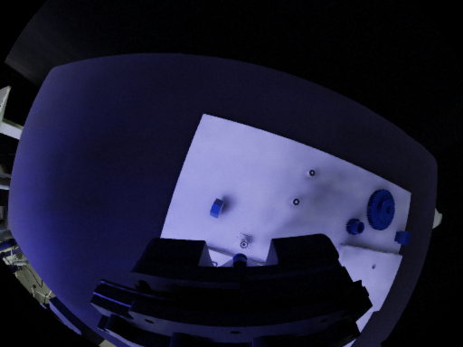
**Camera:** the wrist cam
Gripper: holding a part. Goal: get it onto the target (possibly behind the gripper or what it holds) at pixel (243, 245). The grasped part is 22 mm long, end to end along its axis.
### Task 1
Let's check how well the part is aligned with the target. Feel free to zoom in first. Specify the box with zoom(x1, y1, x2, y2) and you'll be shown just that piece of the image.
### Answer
zoom(190, 210, 290, 310)
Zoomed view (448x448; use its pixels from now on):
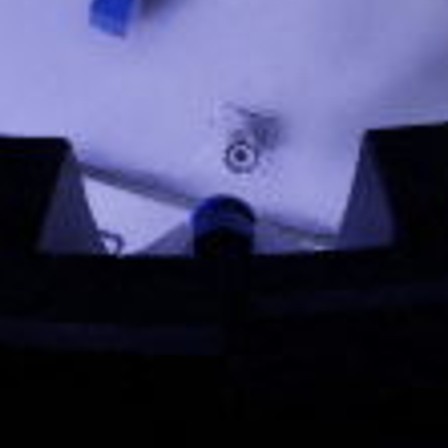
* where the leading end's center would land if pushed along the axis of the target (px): (222, 187)

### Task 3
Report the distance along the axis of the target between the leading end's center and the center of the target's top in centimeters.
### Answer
Can't tell exactly from this far: roughly 1.2 to 3.3 cm. A closer look would help.
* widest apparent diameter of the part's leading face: 67 px
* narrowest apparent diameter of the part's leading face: 56 px
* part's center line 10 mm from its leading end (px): (224, 245)
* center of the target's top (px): (241, 158)
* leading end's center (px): (223, 222)
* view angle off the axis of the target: 15 degrees

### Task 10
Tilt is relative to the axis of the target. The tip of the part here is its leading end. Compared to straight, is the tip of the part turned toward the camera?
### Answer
Yes

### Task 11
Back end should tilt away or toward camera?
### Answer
toward
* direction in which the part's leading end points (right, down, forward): [0.03, -0.02, 1.00]

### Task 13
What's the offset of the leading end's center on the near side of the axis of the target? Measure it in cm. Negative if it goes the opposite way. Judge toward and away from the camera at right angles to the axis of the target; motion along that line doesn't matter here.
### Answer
-0.7

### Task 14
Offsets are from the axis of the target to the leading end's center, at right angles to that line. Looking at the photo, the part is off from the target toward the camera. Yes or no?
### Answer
No

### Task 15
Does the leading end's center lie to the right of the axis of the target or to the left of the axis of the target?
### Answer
left
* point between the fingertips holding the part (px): (220, 237)
